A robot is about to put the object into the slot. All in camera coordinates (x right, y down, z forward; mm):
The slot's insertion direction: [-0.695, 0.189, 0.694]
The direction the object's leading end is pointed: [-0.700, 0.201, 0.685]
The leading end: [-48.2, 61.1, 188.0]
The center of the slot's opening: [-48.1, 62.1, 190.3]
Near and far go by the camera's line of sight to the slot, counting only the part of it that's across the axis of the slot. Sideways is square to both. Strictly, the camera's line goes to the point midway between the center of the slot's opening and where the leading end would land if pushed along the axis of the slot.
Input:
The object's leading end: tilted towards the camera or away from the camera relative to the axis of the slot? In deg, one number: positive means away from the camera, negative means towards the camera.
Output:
0

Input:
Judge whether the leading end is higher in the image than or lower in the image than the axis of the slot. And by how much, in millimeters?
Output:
higher, 0.2 mm

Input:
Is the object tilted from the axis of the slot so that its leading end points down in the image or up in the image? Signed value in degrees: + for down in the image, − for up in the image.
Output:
+1

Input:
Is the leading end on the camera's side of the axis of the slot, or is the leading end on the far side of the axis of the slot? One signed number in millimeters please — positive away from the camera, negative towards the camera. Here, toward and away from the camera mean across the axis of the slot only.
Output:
-1.7
